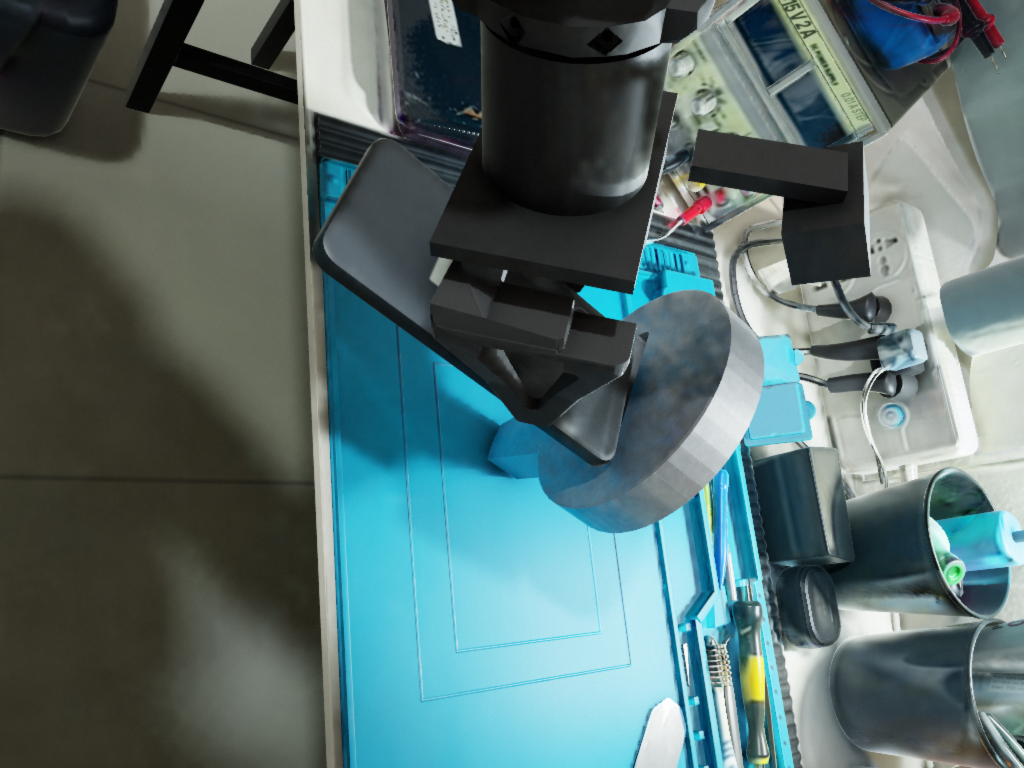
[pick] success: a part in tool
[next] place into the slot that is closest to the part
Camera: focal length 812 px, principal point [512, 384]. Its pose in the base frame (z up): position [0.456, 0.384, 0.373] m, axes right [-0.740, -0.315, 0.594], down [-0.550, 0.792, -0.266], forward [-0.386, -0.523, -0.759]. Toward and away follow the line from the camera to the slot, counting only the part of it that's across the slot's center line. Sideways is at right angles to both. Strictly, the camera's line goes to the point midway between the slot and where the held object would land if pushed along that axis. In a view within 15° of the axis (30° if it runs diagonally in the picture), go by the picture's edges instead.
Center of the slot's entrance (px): [624, 393]
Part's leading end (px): [621, 405]
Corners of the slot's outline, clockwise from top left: [637, 335], [650, 330], [610, 459], [597, 463]
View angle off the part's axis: 59°
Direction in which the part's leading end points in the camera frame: [0.73, 0.55, 0.41]
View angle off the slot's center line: 61°
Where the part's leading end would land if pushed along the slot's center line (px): [624, 408]

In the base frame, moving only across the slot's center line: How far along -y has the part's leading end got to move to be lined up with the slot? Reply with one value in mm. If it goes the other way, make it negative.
10

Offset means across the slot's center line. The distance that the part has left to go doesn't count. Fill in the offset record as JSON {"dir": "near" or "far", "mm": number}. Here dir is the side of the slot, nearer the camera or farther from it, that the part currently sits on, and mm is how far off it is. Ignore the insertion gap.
{"dir": "near", "mm": 9}

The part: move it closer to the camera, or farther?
Farther

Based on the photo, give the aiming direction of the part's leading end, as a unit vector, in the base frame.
[-1.00, -0.01, -0.02]

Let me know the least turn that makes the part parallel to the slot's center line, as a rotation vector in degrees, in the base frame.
[0, 1, -1]

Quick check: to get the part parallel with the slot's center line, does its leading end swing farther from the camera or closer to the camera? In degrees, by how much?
1° closer

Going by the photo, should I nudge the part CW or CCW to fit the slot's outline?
Nudge it 7° CW.
